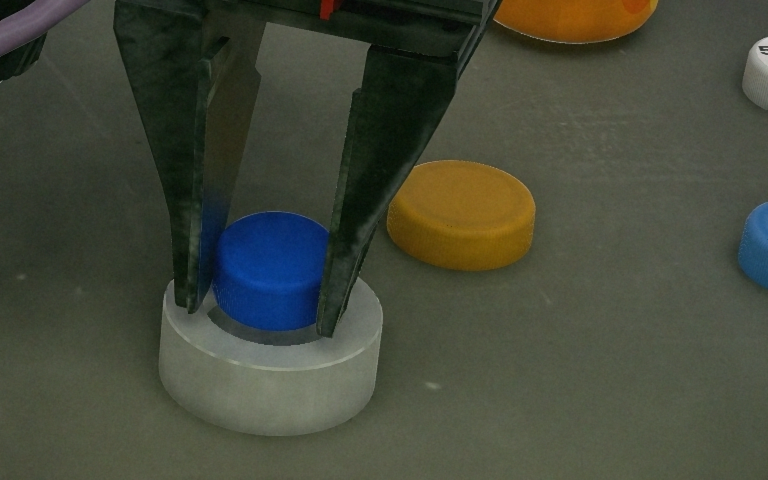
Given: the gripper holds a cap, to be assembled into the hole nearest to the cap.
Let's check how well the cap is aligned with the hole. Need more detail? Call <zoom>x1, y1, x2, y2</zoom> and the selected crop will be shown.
<zoom>40, 120, 340, 420</zoom>
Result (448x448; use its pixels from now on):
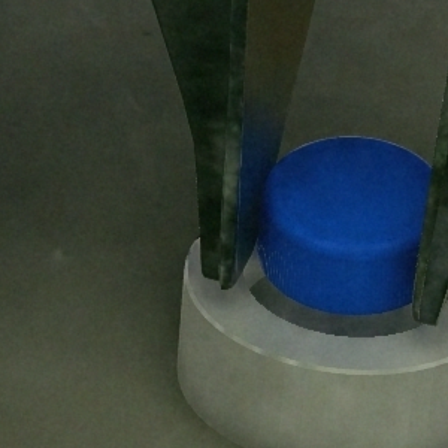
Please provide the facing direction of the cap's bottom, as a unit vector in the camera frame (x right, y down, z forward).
[-0.07, 0.77, 0.64]
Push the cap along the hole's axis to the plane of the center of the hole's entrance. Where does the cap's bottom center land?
(349, 275)
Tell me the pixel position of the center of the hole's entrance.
(349, 277)
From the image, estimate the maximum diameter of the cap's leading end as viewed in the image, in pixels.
189 px
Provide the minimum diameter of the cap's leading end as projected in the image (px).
123 px
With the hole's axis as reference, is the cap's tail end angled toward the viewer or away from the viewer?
Toward
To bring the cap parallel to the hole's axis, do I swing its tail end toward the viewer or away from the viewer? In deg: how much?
Away, 7.9°
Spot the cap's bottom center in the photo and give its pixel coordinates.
(351, 252)
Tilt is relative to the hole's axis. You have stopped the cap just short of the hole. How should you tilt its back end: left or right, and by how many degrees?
Right, 1.6°
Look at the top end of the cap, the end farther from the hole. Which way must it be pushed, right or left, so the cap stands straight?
Right
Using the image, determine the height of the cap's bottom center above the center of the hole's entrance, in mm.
5 mm
